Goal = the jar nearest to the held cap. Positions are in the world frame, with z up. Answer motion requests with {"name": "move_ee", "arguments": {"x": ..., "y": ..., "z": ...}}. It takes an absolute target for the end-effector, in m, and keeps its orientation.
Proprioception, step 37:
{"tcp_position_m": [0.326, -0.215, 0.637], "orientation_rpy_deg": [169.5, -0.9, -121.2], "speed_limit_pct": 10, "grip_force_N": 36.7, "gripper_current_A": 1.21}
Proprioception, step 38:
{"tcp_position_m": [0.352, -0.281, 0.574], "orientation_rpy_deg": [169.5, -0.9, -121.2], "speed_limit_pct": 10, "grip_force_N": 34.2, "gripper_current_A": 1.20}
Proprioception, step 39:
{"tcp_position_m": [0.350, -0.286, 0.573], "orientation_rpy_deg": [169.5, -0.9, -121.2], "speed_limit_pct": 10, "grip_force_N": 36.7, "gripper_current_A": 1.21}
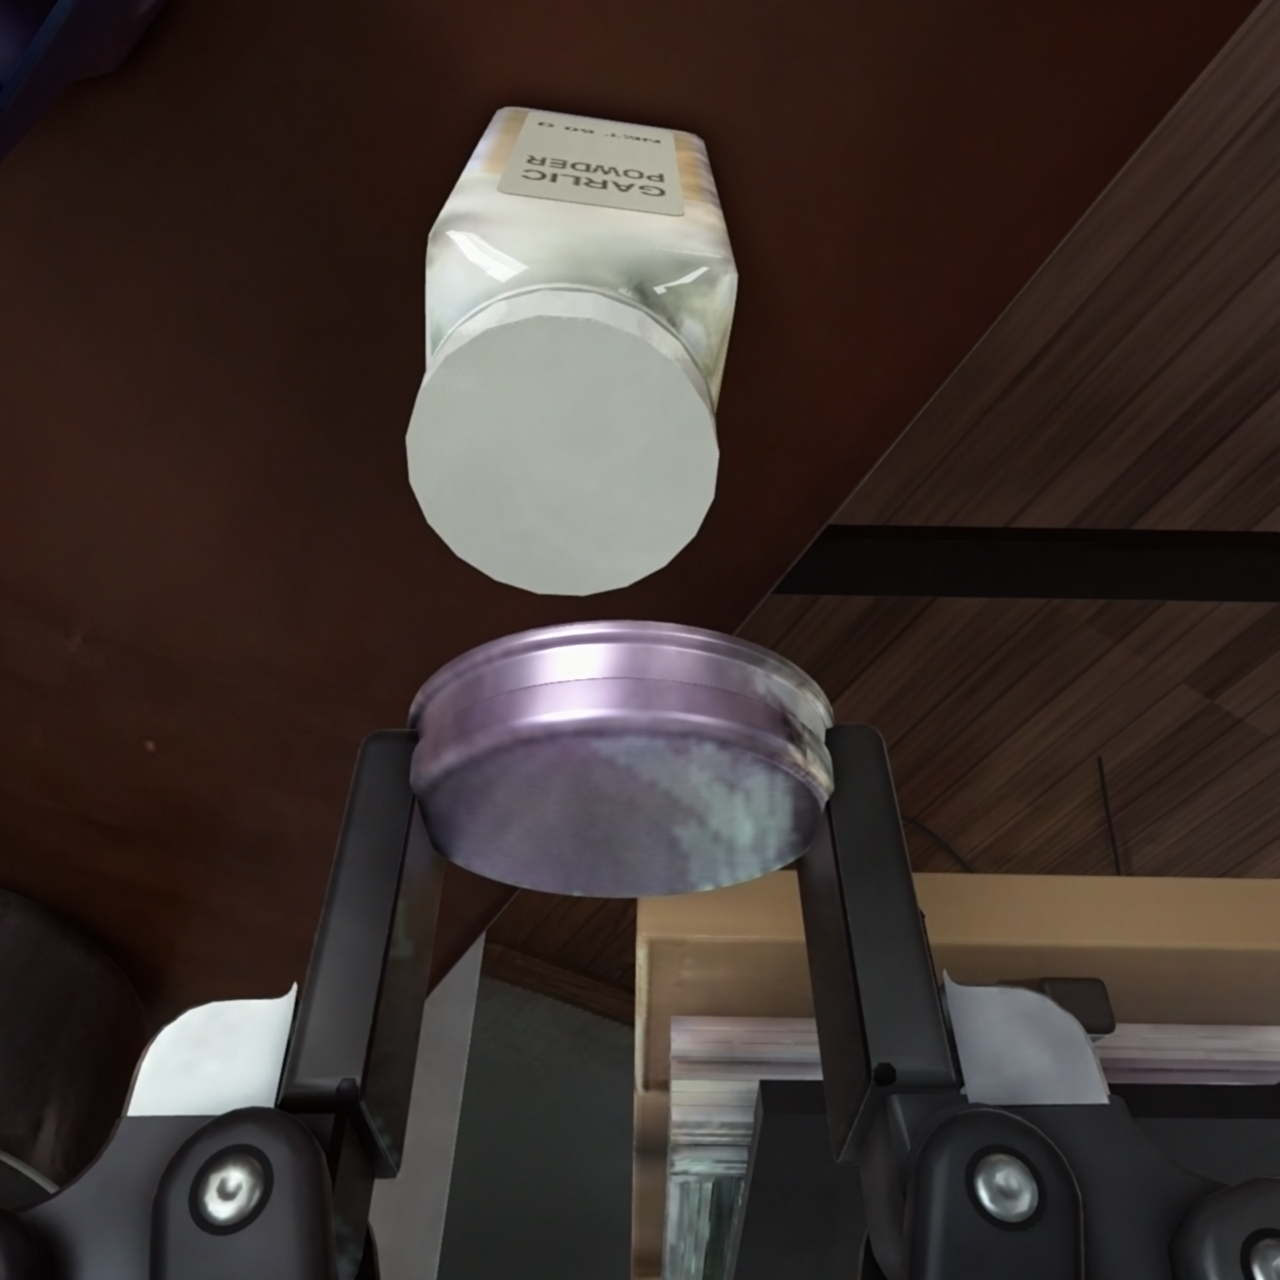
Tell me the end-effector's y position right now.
-0.286 m

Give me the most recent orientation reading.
[169.5, -0.9, -121.2]

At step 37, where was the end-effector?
[0.326, -0.215, 0.637]

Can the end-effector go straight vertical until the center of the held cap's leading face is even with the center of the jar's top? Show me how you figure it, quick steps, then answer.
Now at [0.350, -0.286, 0.573]
Move by [0.000, 0.000, -0.033]
x: 0.350 + 0.000 = 0.350
y: -0.286 + 0.000 = -0.286
z: 0.573 - 0.033 = 0.540
Final answer: {"name": "move_ee", "arguments": {"x": 0.350, "y": -0.286, "z": 0.540}}
